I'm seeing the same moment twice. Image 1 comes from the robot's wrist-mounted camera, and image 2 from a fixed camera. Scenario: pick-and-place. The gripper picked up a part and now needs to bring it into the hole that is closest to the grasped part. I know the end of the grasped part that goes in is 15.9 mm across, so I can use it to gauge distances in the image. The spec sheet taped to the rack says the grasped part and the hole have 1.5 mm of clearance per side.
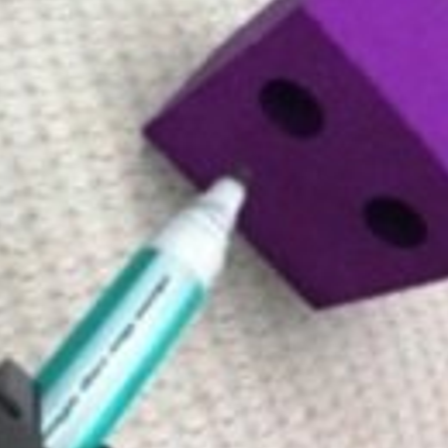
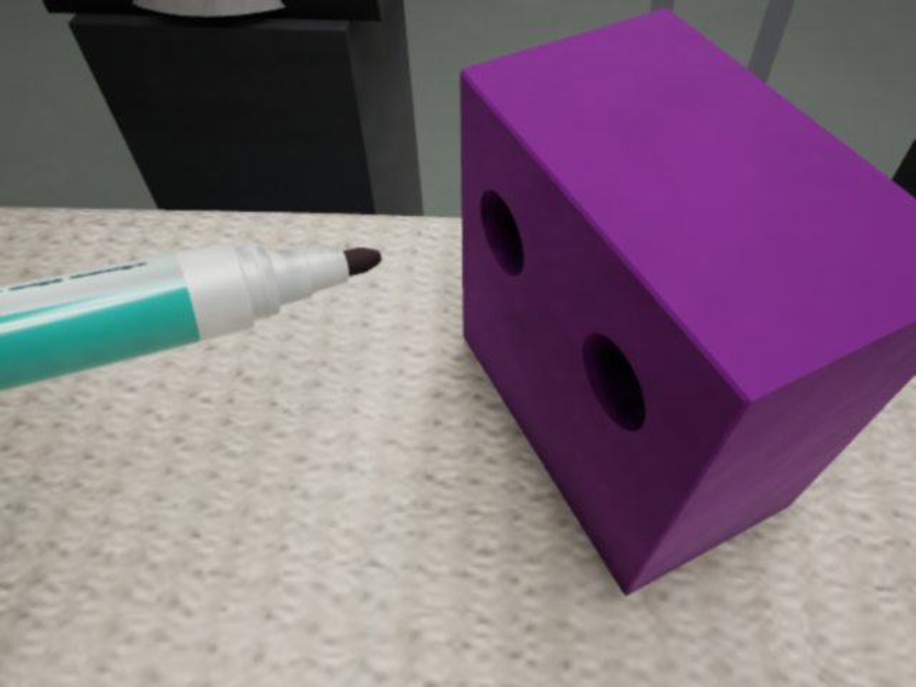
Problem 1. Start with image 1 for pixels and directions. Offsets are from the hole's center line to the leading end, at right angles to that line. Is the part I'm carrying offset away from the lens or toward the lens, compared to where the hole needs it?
It's offset toward the lens.
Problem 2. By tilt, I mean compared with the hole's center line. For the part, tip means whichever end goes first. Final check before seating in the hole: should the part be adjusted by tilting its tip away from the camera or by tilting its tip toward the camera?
It should be adjusted by tilting its tip 10° toward the camera.
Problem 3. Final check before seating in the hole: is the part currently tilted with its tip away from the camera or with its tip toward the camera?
It is tilted with its tip 10° away from the camera.
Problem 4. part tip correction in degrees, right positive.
2
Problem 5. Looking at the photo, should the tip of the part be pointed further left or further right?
It should be pointed further right.
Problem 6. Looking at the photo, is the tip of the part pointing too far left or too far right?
It's pointing too far left.
